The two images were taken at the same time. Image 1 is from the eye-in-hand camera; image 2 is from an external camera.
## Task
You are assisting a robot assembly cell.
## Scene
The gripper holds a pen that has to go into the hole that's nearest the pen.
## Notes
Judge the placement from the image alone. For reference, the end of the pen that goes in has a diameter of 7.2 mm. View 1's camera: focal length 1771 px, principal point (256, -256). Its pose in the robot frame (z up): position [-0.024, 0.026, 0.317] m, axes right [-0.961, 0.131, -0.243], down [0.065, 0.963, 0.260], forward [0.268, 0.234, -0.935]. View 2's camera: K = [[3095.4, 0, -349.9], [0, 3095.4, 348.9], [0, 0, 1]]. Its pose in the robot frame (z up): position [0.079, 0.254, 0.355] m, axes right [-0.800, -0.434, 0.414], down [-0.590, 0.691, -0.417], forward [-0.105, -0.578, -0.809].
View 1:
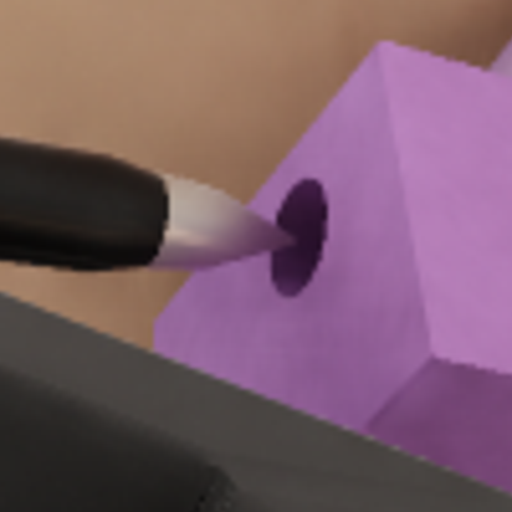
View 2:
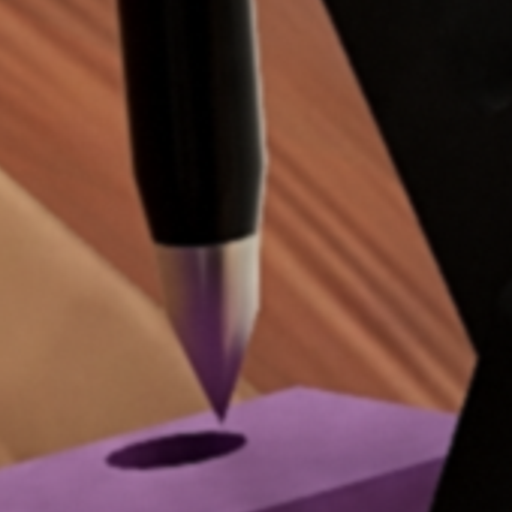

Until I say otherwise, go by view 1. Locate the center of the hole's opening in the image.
(297, 237)
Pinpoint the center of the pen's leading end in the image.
(299, 241)
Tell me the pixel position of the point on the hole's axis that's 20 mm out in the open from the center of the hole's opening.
(94, 187)
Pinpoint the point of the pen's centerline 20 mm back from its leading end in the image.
(93, 211)
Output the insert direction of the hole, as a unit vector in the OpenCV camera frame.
[0.88, 0.31, 0.35]
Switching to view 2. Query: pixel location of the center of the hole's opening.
(175, 450)
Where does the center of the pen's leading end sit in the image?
(222, 425)
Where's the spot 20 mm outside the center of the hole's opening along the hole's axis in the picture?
(134, 192)
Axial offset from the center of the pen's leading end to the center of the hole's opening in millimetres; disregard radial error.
2 mm
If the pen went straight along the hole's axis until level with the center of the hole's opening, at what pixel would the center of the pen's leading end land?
(225, 445)
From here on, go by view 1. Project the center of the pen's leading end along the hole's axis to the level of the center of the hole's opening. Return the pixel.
(315, 245)
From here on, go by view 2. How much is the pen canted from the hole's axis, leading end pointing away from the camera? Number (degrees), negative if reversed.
5.2
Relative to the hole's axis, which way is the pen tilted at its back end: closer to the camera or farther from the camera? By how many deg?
Closer, 5.2°
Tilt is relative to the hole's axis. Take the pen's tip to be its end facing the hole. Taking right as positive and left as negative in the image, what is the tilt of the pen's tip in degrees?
-3.5°
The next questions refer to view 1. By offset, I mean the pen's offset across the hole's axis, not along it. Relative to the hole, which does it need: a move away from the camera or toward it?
away
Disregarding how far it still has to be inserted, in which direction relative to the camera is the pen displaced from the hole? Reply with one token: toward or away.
toward
